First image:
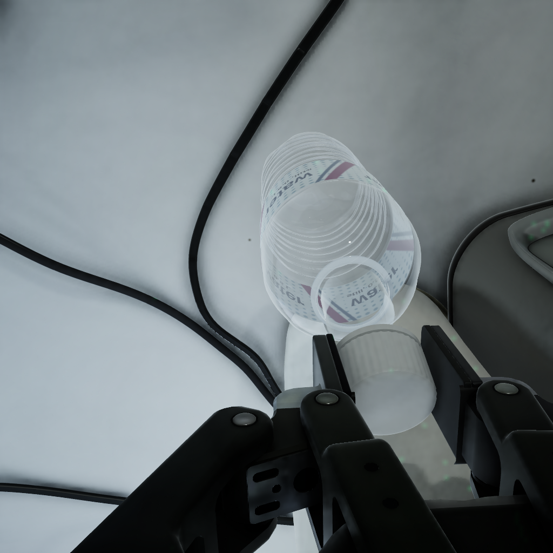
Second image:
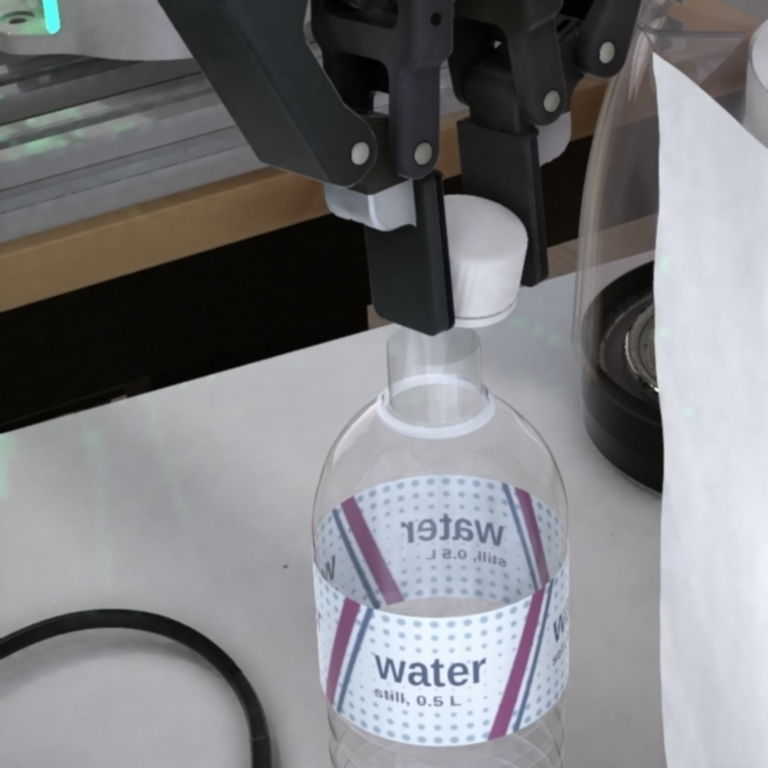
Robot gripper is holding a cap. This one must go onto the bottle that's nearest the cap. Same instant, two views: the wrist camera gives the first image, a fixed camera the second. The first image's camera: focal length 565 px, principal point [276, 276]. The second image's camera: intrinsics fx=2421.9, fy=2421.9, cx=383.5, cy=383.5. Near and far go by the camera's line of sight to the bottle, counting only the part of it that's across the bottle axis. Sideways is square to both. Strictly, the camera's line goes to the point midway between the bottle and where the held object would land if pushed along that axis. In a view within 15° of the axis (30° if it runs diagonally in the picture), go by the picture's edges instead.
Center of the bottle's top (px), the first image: [359, 317]
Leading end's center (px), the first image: [375, 358]
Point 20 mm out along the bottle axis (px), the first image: [371, 349]
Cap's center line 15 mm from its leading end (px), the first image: [386, 397]
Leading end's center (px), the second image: [457, 290]
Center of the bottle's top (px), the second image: [433, 342]
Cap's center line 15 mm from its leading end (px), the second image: [467, 238]
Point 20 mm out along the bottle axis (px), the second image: [430, 266]
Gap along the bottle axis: 15.1 mm
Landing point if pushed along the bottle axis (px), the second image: [459, 347]
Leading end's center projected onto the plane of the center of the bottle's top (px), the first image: [366, 334]
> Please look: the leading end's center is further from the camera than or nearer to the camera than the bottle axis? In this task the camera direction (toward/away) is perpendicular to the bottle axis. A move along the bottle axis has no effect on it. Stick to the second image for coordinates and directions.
Nearer
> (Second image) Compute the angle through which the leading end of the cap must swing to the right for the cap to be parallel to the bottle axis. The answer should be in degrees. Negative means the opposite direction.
9.9
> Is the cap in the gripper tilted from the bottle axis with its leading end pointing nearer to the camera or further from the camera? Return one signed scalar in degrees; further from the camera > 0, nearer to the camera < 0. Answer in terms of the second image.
9.5
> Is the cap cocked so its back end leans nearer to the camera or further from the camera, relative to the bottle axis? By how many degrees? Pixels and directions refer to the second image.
Nearer, 9.5°
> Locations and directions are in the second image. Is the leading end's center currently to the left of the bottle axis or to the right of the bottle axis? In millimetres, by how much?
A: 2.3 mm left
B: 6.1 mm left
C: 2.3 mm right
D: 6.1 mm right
D
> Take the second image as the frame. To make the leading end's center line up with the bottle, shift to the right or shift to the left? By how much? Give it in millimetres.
Left, 6.1 mm
